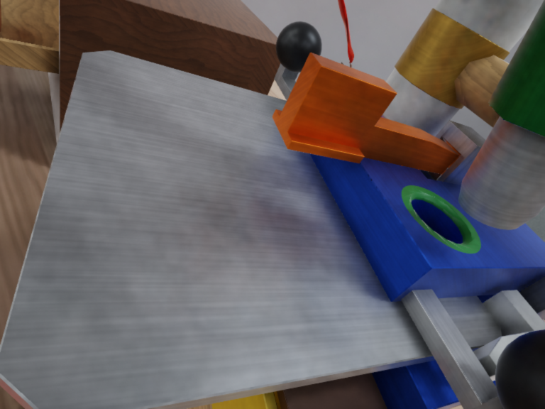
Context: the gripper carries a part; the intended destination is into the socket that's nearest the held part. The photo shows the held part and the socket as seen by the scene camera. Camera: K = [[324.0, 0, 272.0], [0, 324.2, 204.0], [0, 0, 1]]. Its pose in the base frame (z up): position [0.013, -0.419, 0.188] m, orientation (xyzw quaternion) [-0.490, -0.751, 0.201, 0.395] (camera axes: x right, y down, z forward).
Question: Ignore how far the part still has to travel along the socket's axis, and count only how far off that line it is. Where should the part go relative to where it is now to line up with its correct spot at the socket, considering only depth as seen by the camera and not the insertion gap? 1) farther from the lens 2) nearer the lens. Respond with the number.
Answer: 1
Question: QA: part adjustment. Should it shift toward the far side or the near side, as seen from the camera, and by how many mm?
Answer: Far side, 8 mm
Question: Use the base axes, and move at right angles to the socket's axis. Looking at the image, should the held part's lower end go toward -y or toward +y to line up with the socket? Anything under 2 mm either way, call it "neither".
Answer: neither
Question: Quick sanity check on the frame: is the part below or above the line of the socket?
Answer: Below
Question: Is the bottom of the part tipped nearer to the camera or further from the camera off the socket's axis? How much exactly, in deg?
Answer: Further, 9.9 deg
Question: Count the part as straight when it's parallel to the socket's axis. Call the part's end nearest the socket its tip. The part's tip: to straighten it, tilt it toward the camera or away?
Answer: Toward, by 9.9°.
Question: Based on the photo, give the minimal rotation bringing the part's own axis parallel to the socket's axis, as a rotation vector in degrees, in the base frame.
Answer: [-16, 0, 0]
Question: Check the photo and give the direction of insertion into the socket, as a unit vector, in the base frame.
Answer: [0.00, 0.00, -1.00]
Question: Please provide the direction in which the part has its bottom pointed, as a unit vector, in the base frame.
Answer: [-0.01, 0.28, -0.96]
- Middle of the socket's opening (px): [440, 216]
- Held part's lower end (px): [488, 210]
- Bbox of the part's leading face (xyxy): [456, 192, 521, 231]
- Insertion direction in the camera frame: [-0.40, 0.69, 0.61]
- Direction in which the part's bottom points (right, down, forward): [-0.13, 0.78, 0.61]
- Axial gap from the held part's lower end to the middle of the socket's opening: 1.3 cm
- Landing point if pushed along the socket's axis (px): [451, 242]
